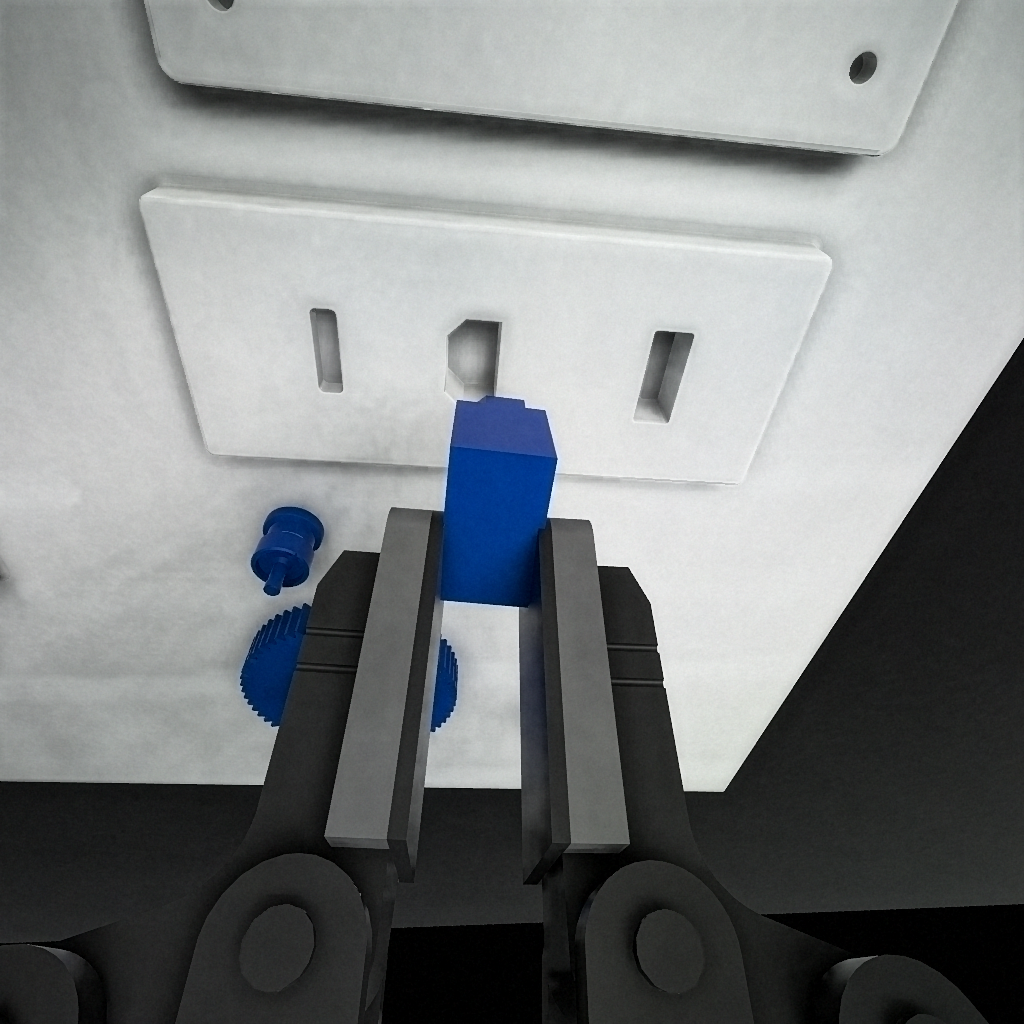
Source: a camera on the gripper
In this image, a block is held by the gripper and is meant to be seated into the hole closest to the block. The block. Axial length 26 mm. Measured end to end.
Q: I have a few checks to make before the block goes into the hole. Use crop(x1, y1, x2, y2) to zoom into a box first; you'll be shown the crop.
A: crop(320, 160, 700, 540)
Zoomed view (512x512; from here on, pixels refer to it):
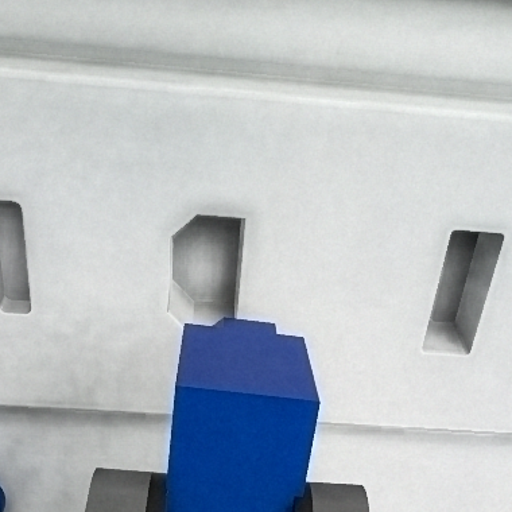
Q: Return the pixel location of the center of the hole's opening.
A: (204, 280)
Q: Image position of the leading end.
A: (231, 387)
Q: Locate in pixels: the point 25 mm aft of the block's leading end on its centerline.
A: (233, 496)
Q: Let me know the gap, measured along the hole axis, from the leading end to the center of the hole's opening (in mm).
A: 27.5 mm
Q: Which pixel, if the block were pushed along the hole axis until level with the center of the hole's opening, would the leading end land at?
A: (231, 280)
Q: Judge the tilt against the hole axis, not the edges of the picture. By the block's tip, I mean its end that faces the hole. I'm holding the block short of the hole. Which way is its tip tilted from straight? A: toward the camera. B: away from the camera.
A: B
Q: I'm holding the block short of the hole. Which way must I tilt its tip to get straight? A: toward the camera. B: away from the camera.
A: A
